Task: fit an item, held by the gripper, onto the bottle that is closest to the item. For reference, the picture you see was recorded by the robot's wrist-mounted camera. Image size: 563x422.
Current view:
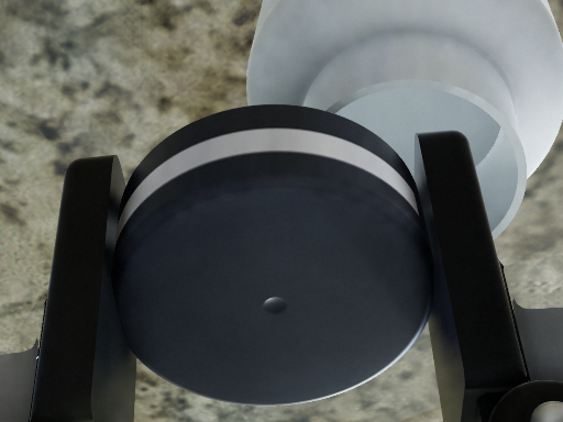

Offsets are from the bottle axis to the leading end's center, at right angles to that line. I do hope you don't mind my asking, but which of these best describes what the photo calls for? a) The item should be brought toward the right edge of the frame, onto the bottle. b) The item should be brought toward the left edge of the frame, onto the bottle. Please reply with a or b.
a
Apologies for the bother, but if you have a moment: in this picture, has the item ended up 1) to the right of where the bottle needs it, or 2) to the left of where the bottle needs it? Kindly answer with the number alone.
2
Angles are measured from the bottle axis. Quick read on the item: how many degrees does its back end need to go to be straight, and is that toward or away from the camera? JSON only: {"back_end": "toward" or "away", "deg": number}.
{"back_end": "toward", "deg": 4}
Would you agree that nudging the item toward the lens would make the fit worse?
No
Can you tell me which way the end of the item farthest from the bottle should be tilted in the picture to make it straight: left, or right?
Left
